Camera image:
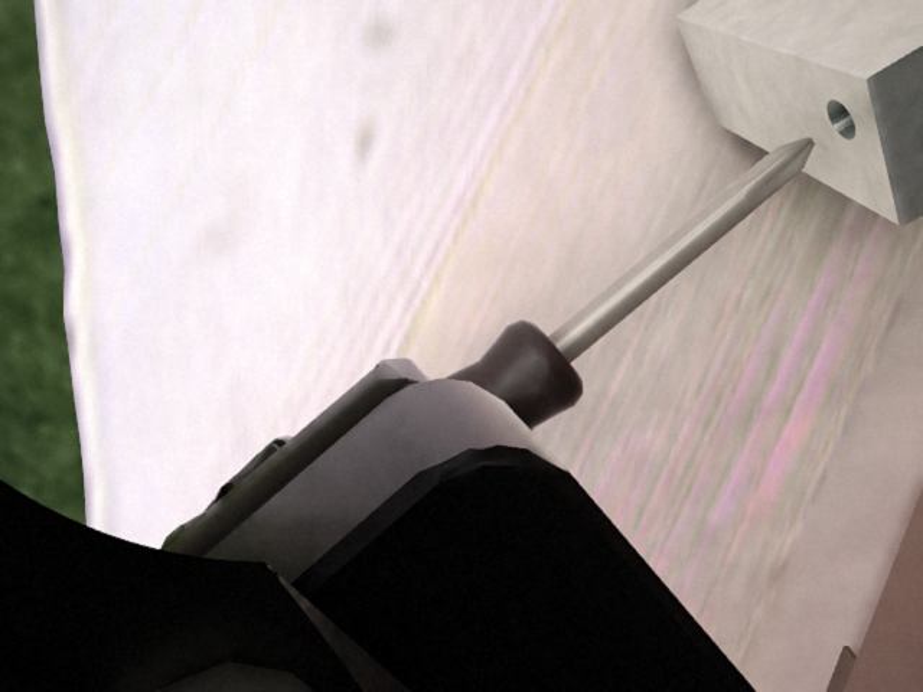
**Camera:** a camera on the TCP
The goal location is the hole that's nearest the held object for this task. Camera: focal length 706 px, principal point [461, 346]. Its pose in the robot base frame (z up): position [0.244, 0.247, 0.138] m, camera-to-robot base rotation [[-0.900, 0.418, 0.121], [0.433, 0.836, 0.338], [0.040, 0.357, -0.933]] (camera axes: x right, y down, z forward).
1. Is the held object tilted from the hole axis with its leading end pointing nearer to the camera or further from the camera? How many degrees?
further, 8°
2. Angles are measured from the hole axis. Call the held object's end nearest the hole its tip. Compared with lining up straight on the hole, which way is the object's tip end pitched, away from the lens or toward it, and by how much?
Away from the lens, 8°
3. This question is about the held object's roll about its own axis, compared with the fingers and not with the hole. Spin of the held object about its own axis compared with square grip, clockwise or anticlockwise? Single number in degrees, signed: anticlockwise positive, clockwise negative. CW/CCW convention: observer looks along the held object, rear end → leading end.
-6
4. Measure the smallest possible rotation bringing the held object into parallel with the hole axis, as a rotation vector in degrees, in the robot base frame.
[-1, 10, -7]
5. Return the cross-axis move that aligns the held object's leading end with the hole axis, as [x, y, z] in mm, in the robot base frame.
[0.2, -2.0, 5.0]
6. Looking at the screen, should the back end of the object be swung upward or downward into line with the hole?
upward
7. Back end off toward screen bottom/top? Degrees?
Toward screen bottom, 10°
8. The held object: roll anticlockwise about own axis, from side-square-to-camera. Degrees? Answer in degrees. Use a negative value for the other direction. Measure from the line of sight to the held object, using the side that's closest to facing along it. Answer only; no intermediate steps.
-30
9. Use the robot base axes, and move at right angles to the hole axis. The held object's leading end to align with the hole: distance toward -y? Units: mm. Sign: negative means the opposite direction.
2.0
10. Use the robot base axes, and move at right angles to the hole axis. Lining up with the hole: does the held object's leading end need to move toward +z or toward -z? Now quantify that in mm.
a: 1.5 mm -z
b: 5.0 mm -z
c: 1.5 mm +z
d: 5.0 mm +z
d
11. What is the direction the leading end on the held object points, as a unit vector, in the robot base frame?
[-0.96, -0.21, -0.18]
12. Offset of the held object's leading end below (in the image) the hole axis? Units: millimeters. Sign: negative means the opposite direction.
0.3
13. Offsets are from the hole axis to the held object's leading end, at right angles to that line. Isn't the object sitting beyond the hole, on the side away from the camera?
Yes
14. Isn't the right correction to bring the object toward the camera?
Yes
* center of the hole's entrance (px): [841, 119]
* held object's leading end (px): [812, 139]
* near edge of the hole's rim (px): [850, 114]
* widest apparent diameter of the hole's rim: 45 px
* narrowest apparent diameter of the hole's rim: 21 px
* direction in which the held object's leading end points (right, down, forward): [0.77, -0.64, -0.02]
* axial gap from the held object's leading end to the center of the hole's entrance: 2.1 mm
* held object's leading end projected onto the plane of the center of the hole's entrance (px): [826, 131]
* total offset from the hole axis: 5.4 mm
